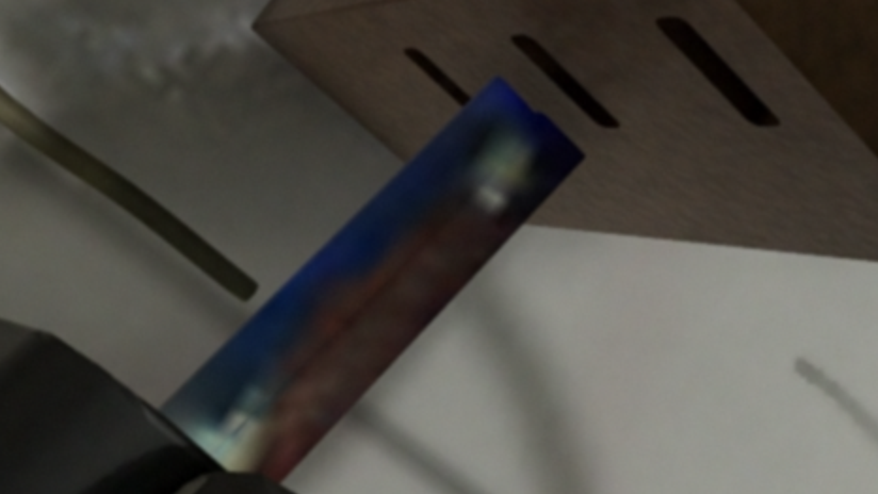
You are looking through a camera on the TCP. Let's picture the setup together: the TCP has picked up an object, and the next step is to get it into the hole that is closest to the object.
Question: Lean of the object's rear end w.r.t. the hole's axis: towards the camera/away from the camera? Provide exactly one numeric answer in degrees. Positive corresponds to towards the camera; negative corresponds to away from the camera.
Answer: -11
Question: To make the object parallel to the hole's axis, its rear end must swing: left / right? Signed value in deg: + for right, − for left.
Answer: +10
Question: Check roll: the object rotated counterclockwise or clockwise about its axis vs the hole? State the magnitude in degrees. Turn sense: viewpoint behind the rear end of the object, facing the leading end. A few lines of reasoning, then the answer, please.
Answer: Across its leading end, its midline runs from (502, 69) to (583, 156)
Matched to the hole, that would run from (505, 70) to (580, 155)
So it's rolled about 8° counterclockwise
So: 8° counterclockwise
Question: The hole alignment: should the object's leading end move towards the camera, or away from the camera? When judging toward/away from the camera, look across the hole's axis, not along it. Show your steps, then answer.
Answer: Leading end at (543, 113), hole at (565, 82)
Gap along the axis ≈ 2.9 mm
Pushed straight in, it lands at (560, 88)
Its miss has a component of 8.2 px away from the camera
Scale that way ≈ 4.18 px/mm
Offset = 8.2 / 4.18 = 2.0 mm
So: Towards
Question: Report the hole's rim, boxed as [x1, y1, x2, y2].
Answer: [505, 33, 624, 128]
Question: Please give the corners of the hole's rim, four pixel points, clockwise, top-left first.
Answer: (505, 36), (528, 33), (624, 128), (600, 128)
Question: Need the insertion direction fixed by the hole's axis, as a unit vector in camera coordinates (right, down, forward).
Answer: [0.54, -0.80, 0.27]
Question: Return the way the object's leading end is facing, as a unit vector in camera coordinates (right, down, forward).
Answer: [0.69, -0.72, 0.08]
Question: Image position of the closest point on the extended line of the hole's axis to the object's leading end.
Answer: (548, 108)
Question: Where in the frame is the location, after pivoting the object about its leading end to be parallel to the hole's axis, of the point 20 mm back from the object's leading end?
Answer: (422, 295)
